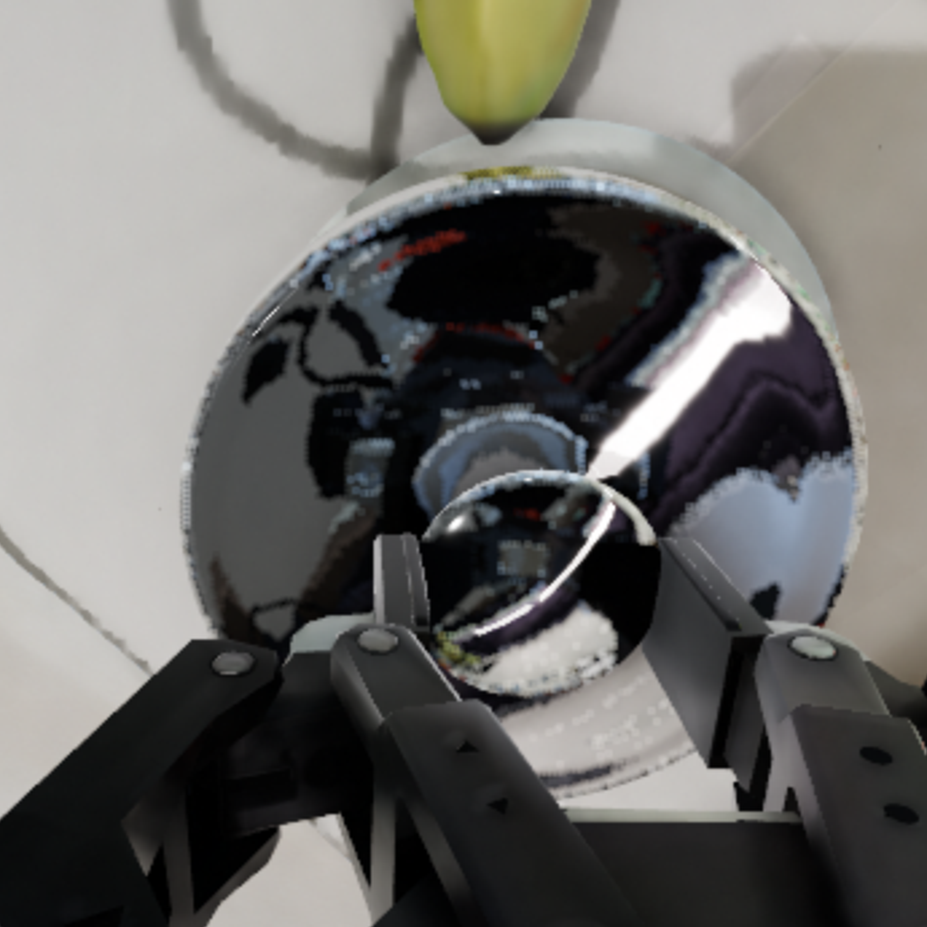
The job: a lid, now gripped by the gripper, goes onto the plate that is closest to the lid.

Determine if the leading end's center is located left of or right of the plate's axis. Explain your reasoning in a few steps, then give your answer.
Leading end at [505, 505], plate at [543, 448]
Gap along the axis ≈ 41.8 mm
Pushed straight on, it lands at [466, 451]
Its miss has a component of 77.2 px left
Scale that way ≈ 4.03 px/mm
Offset = 77.2 / 4.03 = 19.2 mm
Answer: left
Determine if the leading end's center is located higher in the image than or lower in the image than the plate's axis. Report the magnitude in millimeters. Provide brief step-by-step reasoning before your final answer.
Leading end at [505, 505], plate at [543, 448]
Gap along the axis ≈ 41.8 mm
Pushed straight on, it lands at [466, 451]
Its miss has a component of 2.2 px down in the image
Scale that way ≈ 3.95 px/mm
Offset = 2.2 / 3.95 = 0.6 mm
Answer: lower, 0.6 mm
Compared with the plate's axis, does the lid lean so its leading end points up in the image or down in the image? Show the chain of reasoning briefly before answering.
Leading end at [505, 505]
30 mm back along its center line: [527, 569]
If it were straight, that would be at [543, 559]
The difference has a component of 10.0 px down in the image
At about 5.29 px/mm, that's 10.0 / 5.29 = 1.9 mm
Its rear end leans asin(1.9 / 30) = 4° that way, so its leading end points up in the image
Answer: up
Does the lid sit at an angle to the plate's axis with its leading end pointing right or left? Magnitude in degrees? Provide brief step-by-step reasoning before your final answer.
Leading end at [505, 505]
30 mm back along its center line: [527, 569]
If it were straight, that would be at [543, 559]
The difference has a component of 15.5 px left
At about 5.62 px/mm, that's 15.5 / 5.62 = 2.8 mm
Its rear end leans asin(2.8 / 30) = 5° that way, so its leading end points right
Answer: right, 5°
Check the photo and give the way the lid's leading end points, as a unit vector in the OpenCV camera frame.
[0.04, -0.40, 0.91]
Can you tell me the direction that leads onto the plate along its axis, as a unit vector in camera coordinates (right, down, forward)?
[-0.05, -0.34, 0.94]
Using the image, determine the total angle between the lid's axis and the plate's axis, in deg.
6°
